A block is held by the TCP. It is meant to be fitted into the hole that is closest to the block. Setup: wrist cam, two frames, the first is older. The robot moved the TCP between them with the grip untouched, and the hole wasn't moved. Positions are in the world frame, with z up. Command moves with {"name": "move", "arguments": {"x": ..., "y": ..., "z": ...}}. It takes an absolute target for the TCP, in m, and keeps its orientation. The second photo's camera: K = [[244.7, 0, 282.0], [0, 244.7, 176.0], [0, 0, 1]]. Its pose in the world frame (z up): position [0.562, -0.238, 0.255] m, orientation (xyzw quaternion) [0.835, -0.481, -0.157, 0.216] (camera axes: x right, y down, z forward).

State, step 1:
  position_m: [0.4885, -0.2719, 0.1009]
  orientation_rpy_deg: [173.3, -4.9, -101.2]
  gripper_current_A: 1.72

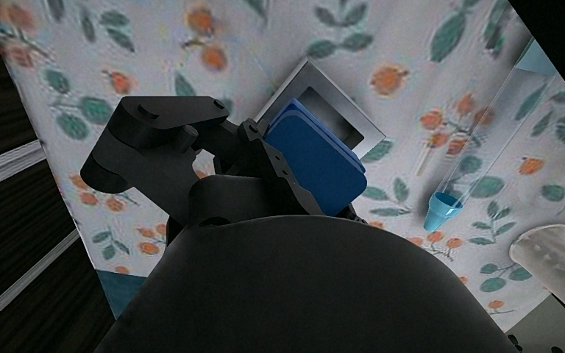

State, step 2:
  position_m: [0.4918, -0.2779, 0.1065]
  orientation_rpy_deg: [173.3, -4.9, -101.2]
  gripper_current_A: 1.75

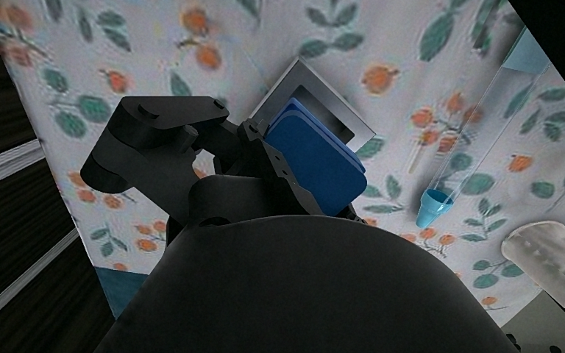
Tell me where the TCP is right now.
[0.4918, -0.2779, 0.1065]
